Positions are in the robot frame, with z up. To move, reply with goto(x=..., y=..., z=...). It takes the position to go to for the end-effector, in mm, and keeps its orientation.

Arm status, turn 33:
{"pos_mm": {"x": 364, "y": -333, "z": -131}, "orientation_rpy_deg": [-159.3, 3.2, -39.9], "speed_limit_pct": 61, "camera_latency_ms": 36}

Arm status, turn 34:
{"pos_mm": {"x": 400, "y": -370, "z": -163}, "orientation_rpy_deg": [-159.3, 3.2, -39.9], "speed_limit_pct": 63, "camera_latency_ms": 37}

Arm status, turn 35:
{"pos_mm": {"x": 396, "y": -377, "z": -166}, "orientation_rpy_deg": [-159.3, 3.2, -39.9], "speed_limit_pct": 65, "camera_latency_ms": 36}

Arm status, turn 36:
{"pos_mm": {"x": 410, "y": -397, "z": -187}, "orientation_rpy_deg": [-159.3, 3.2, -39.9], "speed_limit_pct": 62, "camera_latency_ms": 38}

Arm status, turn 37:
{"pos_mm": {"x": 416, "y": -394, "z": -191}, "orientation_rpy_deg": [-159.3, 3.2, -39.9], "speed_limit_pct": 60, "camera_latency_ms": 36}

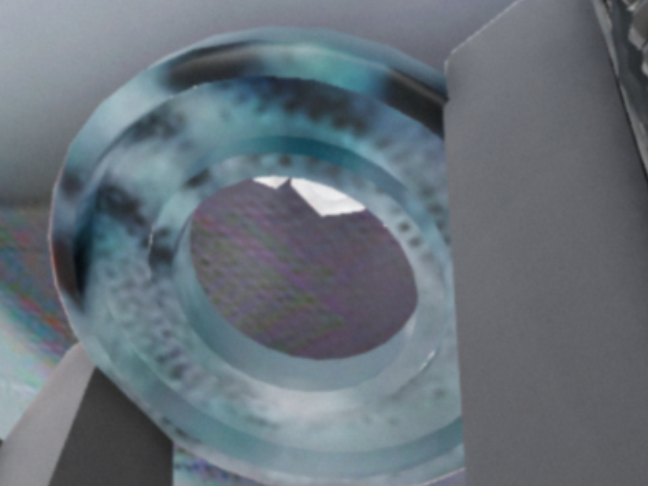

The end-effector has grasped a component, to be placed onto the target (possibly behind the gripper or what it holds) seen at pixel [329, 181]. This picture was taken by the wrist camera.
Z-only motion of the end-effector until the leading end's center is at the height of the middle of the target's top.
goto(x=416, y=-394, z=-211)
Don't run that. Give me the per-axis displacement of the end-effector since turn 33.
{"x": 52, "y": -61, "z": -60}
